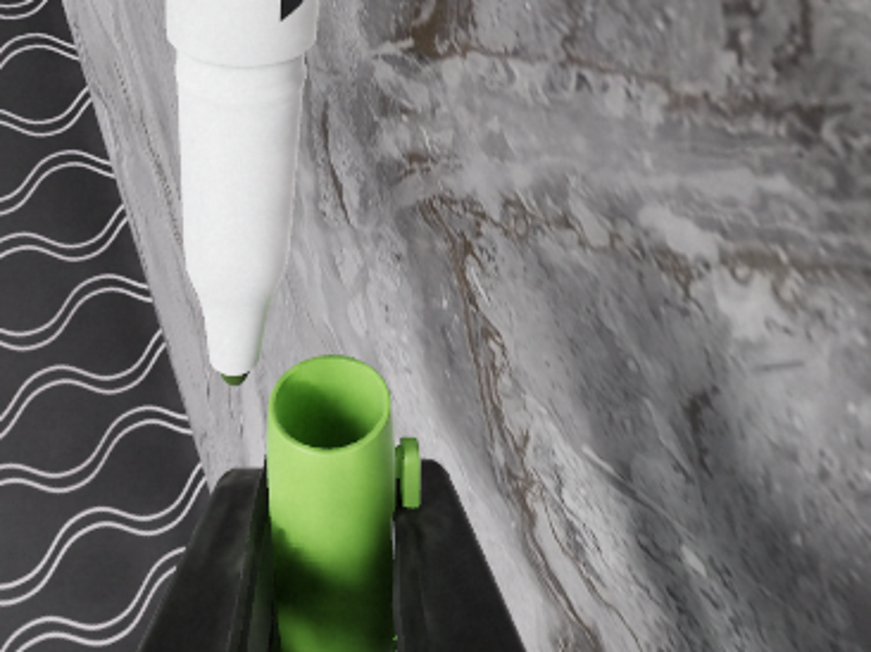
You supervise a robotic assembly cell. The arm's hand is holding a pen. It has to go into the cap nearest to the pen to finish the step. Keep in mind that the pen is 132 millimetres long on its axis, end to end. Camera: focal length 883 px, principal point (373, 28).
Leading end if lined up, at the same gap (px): (328, 357)
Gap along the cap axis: 5 mm
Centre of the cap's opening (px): (329, 401)
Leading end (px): (234, 382)
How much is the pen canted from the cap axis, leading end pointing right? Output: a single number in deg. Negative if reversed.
-5
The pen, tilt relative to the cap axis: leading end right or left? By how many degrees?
Left, 5°
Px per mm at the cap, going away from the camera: 9.2
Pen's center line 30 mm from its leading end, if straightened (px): (203, 65)
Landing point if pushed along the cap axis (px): (238, 427)
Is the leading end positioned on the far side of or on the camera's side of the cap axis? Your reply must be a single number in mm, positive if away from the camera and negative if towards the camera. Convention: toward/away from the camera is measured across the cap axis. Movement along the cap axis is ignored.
-2
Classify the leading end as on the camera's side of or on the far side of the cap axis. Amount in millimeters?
Camera's side, 2 mm
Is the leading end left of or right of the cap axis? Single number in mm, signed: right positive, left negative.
-8
